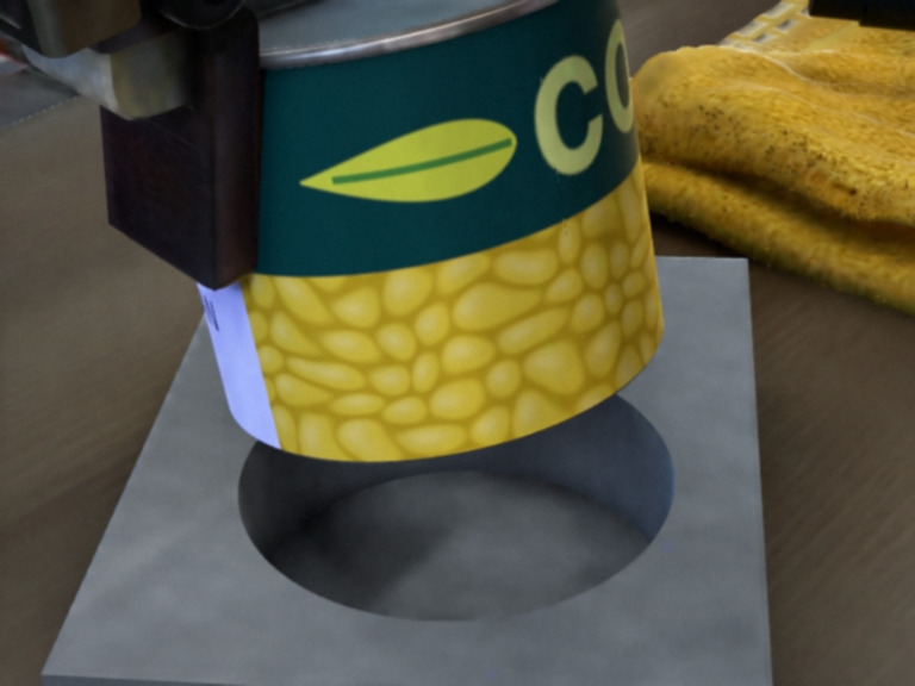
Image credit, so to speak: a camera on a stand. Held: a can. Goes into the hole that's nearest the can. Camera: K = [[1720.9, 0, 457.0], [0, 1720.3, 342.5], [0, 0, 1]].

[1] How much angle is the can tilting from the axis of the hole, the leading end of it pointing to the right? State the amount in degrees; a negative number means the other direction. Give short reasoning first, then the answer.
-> Leading end at [444, 354]
50 mm back along its center line: [378, 20]
If it were straight, that would be at [428, 31]
The difference has a component of 50.5 px to the left
At about 7.59 px/mm, that's 50.5 / 7.59 = 6.7 mm
Its top leans asin(6.7 / 50) = 8° that way, so its leading end points to the right
Final answer: 8

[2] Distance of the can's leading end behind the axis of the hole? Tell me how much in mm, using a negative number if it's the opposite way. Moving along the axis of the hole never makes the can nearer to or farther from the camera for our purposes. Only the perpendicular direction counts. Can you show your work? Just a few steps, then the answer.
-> Leading end at [444, 354], hole at [455, 474]
Gap along the axis ≈ 25.3 mm
Pushed straight in, it lands at [451, 492]
Its miss has a component of 17.8 px toward the viewer
Scale that way ≈ 3.91 px/mm
Offset = 17.8 / 3.91 = 4.6 mm
Final answer: -4.6

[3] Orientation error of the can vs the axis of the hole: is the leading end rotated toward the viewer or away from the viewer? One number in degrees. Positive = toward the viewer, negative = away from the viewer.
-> 8

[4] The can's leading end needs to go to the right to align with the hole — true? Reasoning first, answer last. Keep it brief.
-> Leading end at [444, 354], hole at [455, 474]
Gap along the axis ≈ 25.3 mm
Pushed straight in, it lands at [451, 492]
Its miss has a component of 5.1 px to the left
Scale that way ≈ 6.47 px/mm
Offset = 5.1 / 6.47 = 0.8 mm
Final answer: Yes
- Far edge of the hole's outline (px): [449, 357]
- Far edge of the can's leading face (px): [444, 270]
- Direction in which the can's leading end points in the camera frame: [0.17, 0.89, 0.41]
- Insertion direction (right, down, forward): [0.04, 0.84, 0.53]
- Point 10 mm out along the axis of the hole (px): [453, 422]
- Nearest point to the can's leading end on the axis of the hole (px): [449, 337]
